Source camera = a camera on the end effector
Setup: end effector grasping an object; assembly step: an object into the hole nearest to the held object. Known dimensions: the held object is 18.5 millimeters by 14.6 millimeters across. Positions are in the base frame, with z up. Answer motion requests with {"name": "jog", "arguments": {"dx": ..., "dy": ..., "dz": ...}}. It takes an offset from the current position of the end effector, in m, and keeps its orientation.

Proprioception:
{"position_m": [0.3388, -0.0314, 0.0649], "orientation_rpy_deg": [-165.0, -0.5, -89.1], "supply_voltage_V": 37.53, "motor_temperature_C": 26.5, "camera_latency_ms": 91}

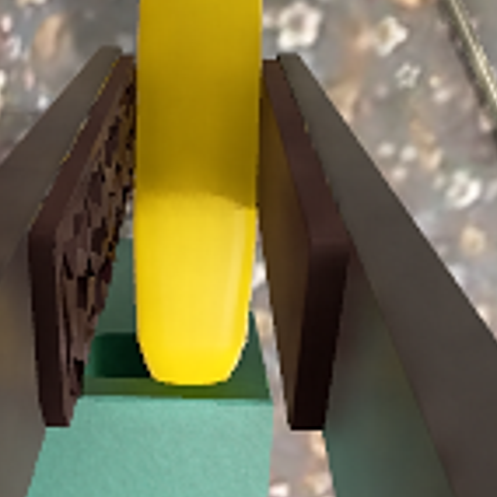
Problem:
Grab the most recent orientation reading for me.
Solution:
[-165.0, -0.5, -89.1]
